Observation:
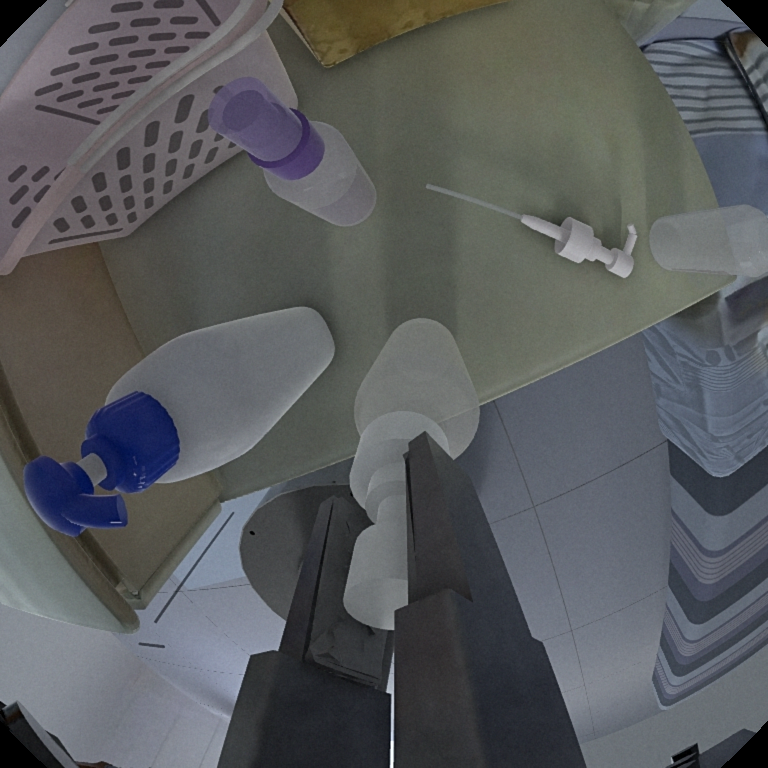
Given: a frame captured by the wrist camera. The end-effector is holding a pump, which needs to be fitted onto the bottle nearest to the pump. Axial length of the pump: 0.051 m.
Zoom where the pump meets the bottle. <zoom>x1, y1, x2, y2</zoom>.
<zoom>240, 300, 590, 650</zoom>
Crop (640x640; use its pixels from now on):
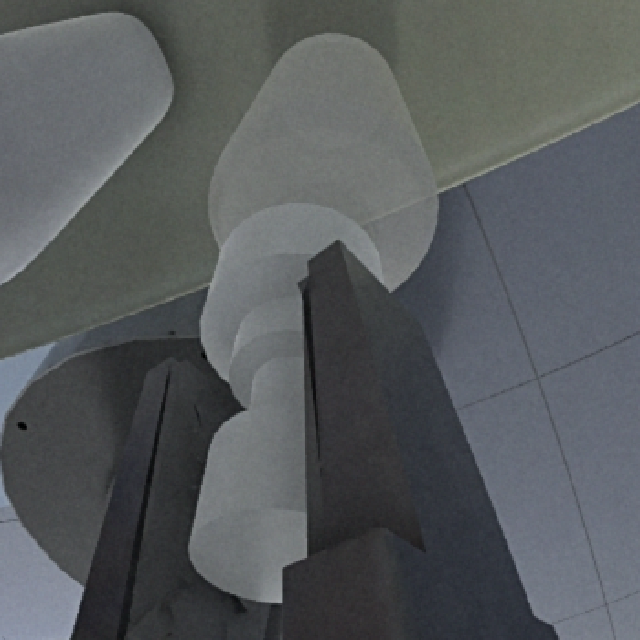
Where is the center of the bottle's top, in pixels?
(320, 238)
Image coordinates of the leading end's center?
(299, 276)
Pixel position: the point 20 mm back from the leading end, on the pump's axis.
(295, 361)
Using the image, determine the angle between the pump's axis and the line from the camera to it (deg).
32
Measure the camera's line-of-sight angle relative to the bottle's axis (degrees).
25
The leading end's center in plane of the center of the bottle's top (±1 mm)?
No
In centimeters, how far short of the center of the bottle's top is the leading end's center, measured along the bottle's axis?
1.8 cm
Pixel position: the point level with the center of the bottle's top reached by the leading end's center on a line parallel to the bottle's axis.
(306, 227)
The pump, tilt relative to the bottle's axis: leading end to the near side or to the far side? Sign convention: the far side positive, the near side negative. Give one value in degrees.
-4
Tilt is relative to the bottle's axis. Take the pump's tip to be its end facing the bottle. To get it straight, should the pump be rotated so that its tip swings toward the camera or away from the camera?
Away from the camera
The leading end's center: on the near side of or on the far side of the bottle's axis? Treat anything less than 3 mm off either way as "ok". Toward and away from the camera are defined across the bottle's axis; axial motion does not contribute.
ok
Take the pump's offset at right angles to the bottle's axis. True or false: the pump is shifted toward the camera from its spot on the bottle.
True
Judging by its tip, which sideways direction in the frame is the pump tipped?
Left
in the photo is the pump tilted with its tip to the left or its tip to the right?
left
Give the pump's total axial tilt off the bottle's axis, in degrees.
5
